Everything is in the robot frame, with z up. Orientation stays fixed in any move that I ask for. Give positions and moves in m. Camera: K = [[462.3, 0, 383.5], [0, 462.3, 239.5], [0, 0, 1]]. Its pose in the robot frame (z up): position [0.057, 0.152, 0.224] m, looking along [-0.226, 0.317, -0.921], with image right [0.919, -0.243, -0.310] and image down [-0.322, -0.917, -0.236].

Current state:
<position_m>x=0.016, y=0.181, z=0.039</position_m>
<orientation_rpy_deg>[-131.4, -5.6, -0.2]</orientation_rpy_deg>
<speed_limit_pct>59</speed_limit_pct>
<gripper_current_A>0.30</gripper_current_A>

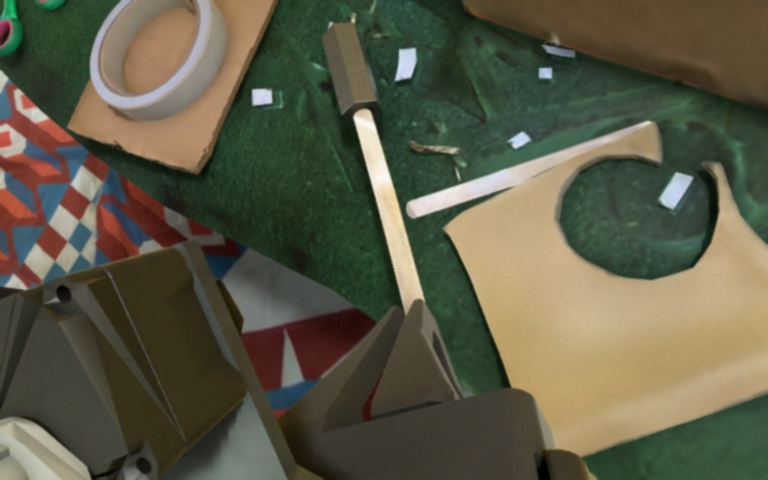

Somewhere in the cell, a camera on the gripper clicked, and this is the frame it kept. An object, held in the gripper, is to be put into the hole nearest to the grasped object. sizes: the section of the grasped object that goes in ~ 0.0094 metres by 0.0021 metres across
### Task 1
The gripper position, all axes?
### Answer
x=0.016, y=0.181, z=0.039
